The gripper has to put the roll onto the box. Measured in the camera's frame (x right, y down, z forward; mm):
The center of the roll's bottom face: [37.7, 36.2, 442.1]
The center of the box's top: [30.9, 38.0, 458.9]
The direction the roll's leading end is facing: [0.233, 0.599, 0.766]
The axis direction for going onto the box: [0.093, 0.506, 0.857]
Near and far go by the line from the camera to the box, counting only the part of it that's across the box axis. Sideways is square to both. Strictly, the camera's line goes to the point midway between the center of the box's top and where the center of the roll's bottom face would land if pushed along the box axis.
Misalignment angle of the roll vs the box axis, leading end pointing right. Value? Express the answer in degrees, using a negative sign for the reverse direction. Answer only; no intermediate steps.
8.1

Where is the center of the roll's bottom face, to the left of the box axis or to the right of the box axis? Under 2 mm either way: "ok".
Right

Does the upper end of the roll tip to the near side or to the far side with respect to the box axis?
Far side

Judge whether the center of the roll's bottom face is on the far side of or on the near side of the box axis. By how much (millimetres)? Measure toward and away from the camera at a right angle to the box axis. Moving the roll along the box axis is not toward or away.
Near side, 7 mm
